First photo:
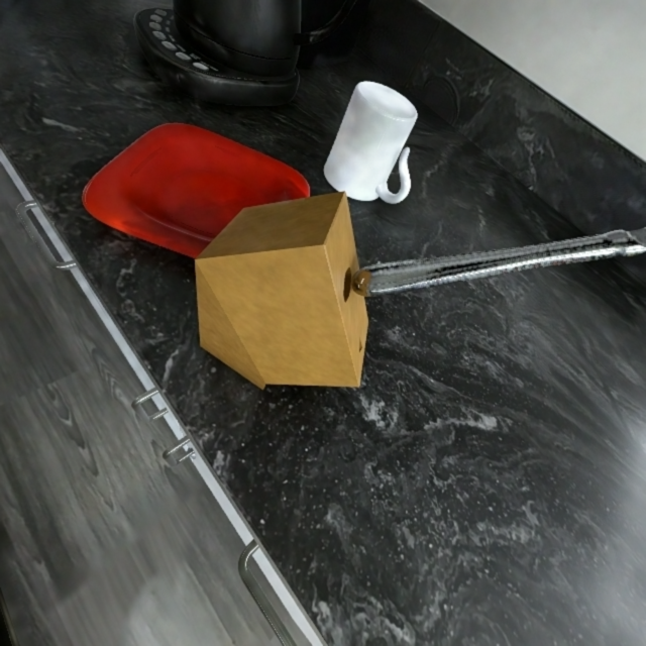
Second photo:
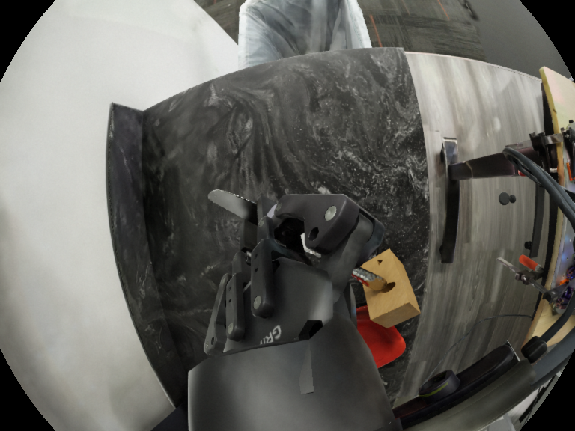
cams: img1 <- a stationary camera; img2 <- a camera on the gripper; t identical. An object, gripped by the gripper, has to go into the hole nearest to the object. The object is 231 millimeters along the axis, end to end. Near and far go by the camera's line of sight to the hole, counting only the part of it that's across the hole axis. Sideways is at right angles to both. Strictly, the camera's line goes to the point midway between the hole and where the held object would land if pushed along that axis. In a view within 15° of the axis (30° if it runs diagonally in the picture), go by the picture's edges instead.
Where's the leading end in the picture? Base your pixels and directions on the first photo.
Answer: (351, 283)

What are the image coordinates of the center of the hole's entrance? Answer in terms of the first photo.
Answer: (347, 284)

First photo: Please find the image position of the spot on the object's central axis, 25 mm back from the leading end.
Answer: (402, 275)

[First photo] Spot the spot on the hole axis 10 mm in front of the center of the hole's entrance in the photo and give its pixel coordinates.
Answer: (368, 282)

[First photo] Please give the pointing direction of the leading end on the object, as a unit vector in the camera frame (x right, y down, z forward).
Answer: [-0.97, 0.12, 0.23]

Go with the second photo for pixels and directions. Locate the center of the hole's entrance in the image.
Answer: (387, 287)

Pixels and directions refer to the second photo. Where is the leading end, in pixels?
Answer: (383, 286)

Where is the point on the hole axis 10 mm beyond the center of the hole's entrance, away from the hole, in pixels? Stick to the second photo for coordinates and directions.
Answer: (384, 284)

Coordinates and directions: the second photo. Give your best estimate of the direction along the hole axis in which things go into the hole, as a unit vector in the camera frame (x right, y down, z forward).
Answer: [0.70, 0.56, 0.43]

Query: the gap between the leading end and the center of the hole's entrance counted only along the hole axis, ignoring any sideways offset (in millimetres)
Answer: 0.4

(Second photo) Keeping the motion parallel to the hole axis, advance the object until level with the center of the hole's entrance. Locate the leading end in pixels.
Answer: (383, 287)

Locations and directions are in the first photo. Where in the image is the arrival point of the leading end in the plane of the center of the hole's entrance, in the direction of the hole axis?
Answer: (350, 283)

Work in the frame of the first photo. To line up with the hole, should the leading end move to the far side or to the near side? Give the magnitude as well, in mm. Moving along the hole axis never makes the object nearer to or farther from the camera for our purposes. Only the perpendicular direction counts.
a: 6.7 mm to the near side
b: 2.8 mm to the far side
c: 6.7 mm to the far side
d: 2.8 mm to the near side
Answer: a

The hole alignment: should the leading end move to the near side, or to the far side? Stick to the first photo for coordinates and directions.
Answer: Near side

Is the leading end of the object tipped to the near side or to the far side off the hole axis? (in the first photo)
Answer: Near side

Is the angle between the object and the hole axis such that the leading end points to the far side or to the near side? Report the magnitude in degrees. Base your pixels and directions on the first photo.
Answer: 5° to the near side
